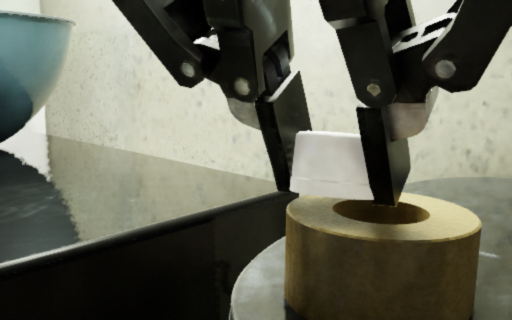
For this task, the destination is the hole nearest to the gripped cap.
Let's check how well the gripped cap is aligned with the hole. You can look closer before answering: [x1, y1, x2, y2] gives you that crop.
[180, 0, 490, 310]
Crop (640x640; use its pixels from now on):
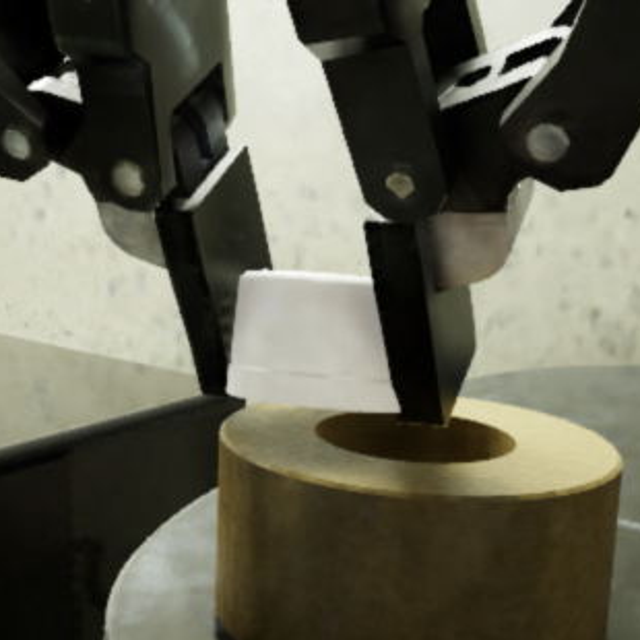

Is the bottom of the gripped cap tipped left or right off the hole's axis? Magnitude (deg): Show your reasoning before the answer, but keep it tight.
Bottom at (317, 402)
10 mm back along its center line: (322, 339)
If it were straight, that would be at (320, 340)
The difference has a component of 2.4 px right
At about 6.35 px/mm, that's 2.4 / 6.35 = 0.4 mm
Its tail end leans asin(0.4 / 10) = 2° that way, so its bottom points left
Final answer: Left, 2°

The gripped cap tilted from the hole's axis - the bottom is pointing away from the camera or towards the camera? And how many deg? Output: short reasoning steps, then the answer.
If it were straight, the gripped cap would be seen about 77° from end-on
It's seen about 86° from end-on
Its tail end leans 86 - 77 = 9° away from the camera, so its bottom points towards the camera
Final answer: Towards, 9°
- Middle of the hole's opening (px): (413, 434)
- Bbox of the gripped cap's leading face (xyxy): [226, 391, 410, 413]
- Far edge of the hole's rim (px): (410, 411)
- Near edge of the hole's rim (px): (416, 462)
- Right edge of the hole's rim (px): (515, 441)
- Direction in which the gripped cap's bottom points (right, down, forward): [-0.09, 1.00, 0.01]
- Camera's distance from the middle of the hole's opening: 17.9 cm
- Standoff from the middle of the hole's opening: 4.3 mm
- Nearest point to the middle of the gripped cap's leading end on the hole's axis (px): (415, 408)
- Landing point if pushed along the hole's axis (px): (316, 428)
